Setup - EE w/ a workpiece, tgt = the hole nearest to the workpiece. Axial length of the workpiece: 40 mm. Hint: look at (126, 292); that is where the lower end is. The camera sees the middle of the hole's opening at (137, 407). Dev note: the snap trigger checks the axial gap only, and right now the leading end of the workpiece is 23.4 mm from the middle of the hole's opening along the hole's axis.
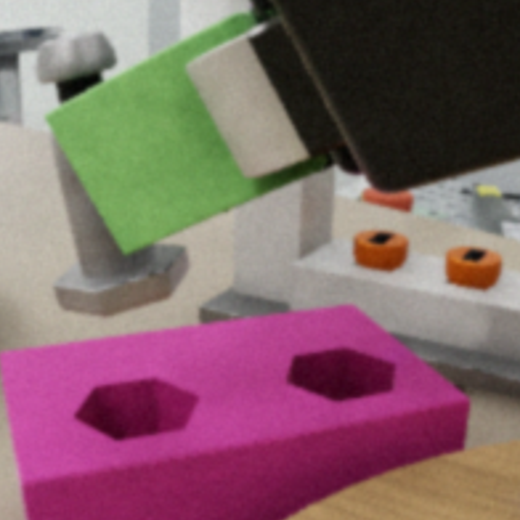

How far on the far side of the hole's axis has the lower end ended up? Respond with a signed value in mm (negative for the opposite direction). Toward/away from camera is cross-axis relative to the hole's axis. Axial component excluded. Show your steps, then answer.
Lower end at (126, 292), hole at (137, 407)
Gap along the axis ≈ 23.4 mm
Pushed straight in, it lands at (135, 423)
Its miss has a component of 16.5 px to the near side
Scale that way ≈ 2.87 px/mm
Offset = 16.5 / 2.87 = 5.7 mm
Final answer: -5.7

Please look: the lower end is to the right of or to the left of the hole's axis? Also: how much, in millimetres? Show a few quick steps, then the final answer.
Lower end at (126, 292), hole at (137, 407)
Gap along the axis ≈ 23.4 mm
Pushed straight in, it lands at (135, 423)
Its miss has a component of 3.2 px left
Scale that way ≈ 5.8 px/mm
Offset = 3.2 / 5.8 = 0.6 mm
Final answer: Left, 0.6 mm

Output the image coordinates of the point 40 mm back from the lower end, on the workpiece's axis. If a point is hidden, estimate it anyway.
(70, 37)

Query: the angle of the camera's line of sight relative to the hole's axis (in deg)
61°

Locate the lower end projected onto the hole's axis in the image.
(129, 280)
